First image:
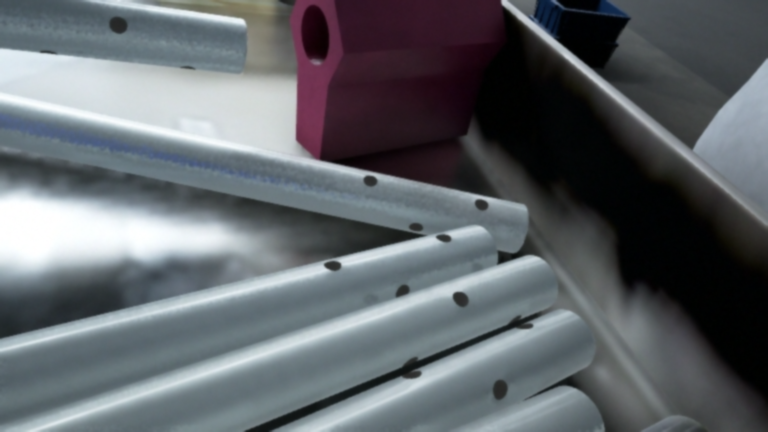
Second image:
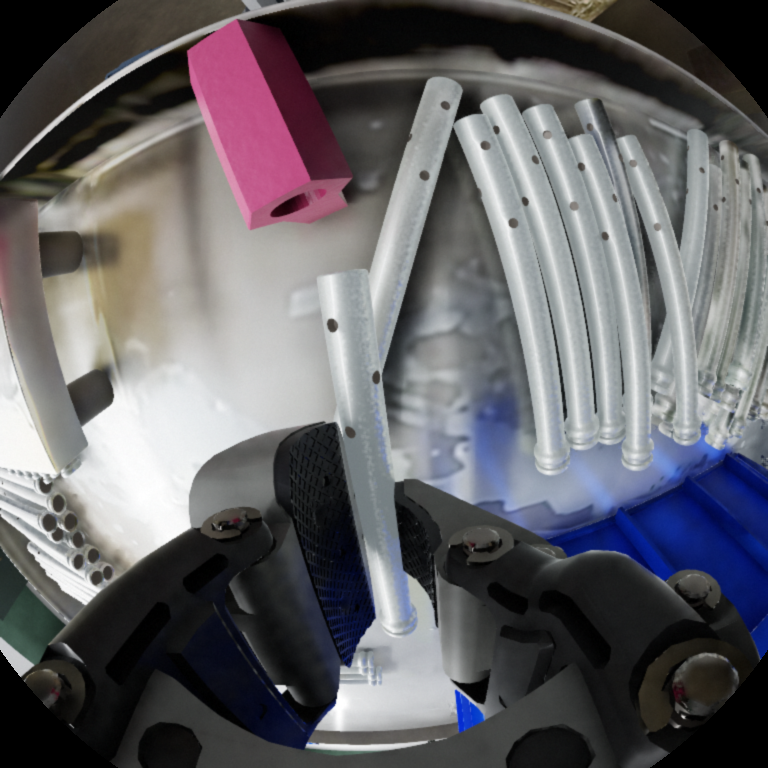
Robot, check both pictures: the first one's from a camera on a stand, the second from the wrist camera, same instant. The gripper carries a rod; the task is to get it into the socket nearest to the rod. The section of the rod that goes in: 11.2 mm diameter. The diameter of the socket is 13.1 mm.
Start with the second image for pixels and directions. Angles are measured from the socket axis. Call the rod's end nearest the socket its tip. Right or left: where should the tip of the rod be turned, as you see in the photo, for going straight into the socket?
left
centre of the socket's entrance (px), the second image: [298, 203]
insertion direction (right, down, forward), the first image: [0.82, -0.21, 0.53]
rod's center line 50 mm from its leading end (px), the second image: [372, 473]
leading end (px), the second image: [342, 272]
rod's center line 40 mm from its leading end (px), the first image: [18, 18]
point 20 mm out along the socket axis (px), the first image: [229, 40]
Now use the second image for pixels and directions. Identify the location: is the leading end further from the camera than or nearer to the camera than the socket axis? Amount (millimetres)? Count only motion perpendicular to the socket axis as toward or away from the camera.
0 mm
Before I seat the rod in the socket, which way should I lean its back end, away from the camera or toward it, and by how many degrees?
Away from the camera, by 3 degrees.
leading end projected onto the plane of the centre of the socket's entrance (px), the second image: [309, 198]
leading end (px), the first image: [243, 47]
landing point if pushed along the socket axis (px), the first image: [319, 42]
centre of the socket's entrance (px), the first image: [314, 35]
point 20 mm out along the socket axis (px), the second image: [334, 284]
